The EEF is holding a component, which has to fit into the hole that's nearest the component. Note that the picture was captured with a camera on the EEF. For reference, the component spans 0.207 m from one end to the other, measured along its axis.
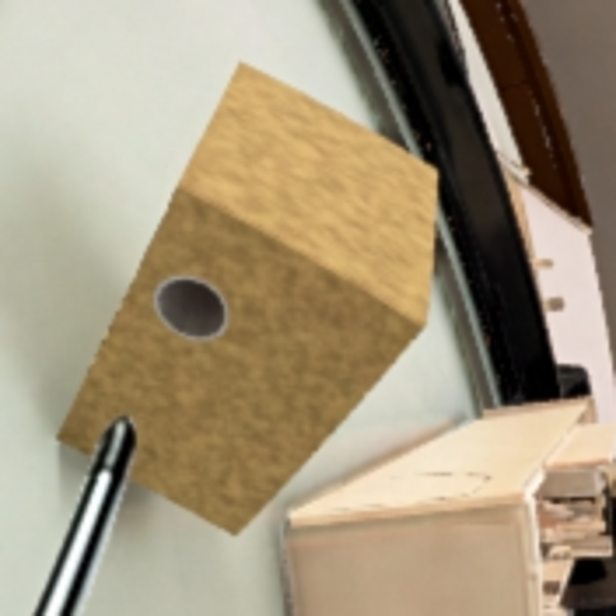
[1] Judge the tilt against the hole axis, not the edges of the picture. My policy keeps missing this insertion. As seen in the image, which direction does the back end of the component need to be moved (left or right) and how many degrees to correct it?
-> Left, 3 degrees

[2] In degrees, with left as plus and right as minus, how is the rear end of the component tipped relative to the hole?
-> -3°

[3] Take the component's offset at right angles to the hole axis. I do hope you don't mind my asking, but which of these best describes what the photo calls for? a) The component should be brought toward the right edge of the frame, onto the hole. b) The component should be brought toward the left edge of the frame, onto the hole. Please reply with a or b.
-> a

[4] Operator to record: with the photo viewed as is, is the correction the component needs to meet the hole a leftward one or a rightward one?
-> Rightward

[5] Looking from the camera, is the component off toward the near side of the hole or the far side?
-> Far side

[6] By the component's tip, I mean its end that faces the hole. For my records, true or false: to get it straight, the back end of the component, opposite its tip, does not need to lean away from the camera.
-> False

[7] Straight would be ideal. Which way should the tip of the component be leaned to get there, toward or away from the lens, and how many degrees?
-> Toward the lens, 12°

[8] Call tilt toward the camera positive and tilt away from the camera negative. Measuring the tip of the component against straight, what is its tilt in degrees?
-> -12°
